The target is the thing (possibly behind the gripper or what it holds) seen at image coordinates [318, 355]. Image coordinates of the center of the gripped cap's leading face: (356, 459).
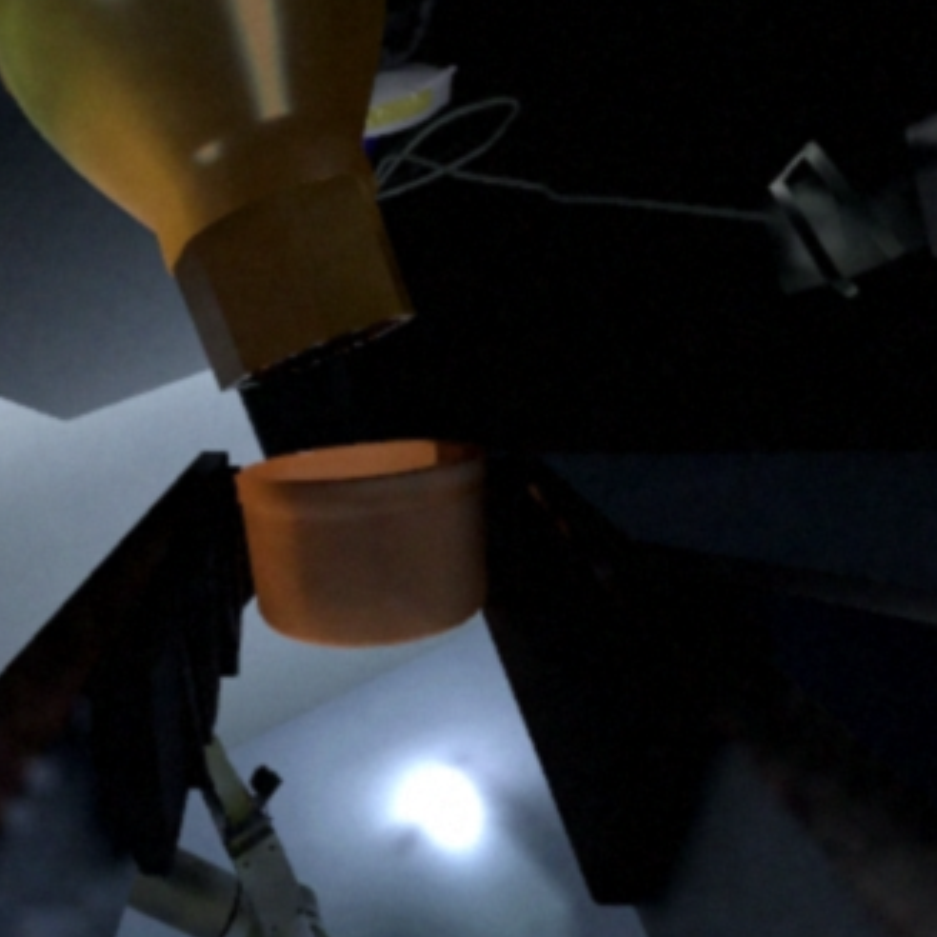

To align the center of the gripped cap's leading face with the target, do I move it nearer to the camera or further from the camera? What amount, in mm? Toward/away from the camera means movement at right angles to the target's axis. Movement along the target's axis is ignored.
Hard to tell from this view: probably between 9 mm nearer and 12 mm further. A closer look or another angle would help.
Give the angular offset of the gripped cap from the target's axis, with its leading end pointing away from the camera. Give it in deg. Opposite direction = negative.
-2
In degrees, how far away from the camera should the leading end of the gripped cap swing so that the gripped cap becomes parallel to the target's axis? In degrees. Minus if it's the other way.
2
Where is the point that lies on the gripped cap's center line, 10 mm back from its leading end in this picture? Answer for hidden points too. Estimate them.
(364, 535)
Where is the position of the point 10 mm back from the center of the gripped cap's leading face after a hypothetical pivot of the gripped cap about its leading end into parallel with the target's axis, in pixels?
(383, 531)
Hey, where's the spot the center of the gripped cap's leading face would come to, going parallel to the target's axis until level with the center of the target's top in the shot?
(318, 355)
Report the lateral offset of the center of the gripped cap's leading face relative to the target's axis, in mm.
0 mm
